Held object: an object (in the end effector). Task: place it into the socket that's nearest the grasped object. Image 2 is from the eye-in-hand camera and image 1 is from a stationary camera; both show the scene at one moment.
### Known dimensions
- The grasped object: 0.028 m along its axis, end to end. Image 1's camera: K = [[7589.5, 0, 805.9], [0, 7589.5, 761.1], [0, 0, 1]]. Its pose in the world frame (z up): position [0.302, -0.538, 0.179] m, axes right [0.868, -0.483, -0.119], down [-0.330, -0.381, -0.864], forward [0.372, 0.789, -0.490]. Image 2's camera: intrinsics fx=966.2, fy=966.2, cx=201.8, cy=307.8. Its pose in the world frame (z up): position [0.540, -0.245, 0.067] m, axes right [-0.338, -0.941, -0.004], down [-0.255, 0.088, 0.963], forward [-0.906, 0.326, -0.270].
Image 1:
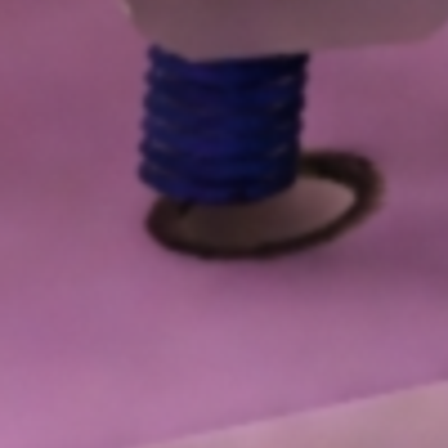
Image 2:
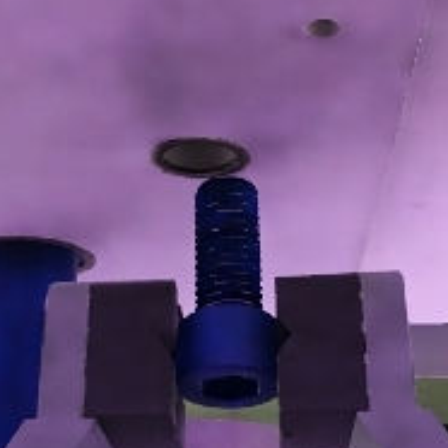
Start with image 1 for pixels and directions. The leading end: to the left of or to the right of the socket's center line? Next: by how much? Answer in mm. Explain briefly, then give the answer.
Leading end at (217,176), socket at (266,203)
Gap along the axis ≈ 3.6 mm
Pushed straight in, it lands at (228,239)
Its miss has a component of 43.5 px to the left
Scale that way ≈ 19.52 px/mm
Offset = 43.5 / 19.52 = 2.2 mm
=> Left, 2.2 mm
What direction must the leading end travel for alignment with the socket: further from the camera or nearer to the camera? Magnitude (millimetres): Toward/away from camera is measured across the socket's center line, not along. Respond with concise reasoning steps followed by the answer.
Image 1: leading end at (217,176), socket at (266,203)
Image 2: leading end at (226,191), socket at (199,158)
Let g be the gap along the axis, d the offset away from image 1's camera, and s the offset to the right in image 1
s ≈ -2.2 mm
In image 1 it looks 1.8 mm out along the axis: 0.91 g + 0.42 d = 1.8
In image 2 it looks 3.5 mm across the axis (right is positive): -1.0 d + 0.02 s = 3.5
Solving: g = 3.6 mm, d = -3.5 mm
=> Further, 3.5 mm
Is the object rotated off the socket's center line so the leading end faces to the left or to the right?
Left
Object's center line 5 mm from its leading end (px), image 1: (225,85)
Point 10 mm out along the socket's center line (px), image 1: (236,27)
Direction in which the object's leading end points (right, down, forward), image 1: [-0.11, 0.89, 0.45]
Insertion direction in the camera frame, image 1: [0.12, 0.86, 0.49]
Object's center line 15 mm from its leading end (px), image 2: (226,292)
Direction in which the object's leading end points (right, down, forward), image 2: [0.01, -0.87, 0.49]
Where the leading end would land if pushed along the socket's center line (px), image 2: (226,166)
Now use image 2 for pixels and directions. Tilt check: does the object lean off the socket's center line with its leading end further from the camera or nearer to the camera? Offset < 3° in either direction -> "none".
Further
